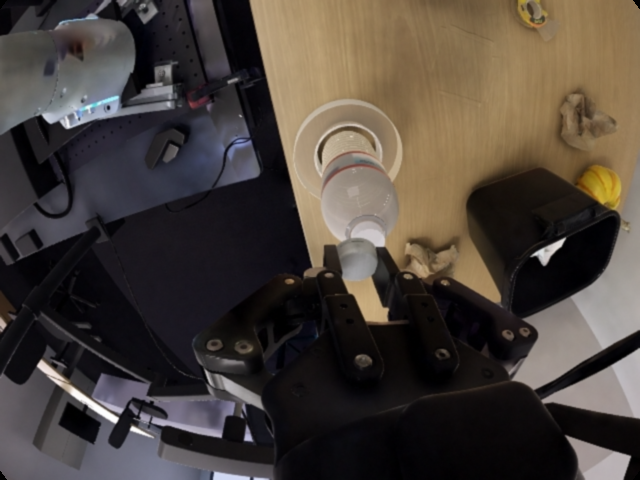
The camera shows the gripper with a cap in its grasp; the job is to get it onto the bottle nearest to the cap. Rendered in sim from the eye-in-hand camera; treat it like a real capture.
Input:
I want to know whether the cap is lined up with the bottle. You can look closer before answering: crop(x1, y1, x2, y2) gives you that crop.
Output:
crop(310, 190, 410, 290)
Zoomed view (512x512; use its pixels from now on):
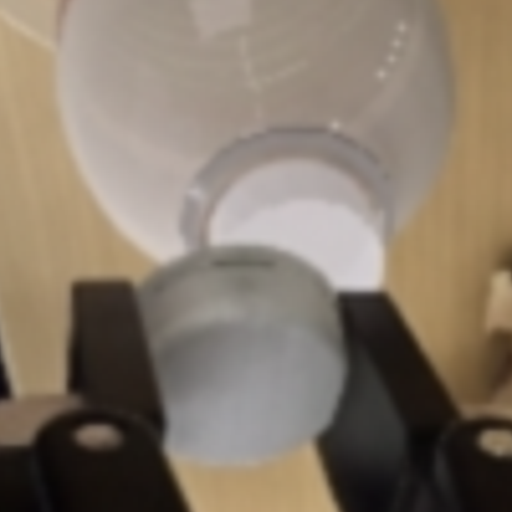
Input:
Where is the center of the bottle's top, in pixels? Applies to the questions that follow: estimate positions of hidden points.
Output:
[299, 272]
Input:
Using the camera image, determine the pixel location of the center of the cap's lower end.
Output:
[229, 329]
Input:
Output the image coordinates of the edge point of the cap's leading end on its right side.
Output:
[341, 309]
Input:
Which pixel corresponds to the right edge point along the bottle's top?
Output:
[384, 257]
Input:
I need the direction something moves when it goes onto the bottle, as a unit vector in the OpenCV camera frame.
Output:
[0.02, -0.58, 0.81]
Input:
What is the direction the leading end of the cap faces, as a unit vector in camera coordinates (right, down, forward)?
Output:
[-0.01, -0.66, 0.75]
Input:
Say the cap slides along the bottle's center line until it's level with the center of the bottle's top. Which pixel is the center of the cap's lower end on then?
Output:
[223, 288]
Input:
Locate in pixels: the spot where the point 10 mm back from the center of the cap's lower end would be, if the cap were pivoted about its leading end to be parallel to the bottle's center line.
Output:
[236, 382]
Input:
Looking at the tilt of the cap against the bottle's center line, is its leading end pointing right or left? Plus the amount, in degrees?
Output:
0 degrees
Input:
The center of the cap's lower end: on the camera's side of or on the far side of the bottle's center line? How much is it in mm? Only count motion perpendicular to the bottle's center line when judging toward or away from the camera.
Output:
far side, 0.3 mm
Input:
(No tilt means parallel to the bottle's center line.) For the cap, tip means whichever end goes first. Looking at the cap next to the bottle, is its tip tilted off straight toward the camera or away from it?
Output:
Its tip is tilted off toward the camera.
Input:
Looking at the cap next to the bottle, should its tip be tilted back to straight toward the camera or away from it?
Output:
Its tip should be tilted back away from the camera.
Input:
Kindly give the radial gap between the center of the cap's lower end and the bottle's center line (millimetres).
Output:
9.9 mm
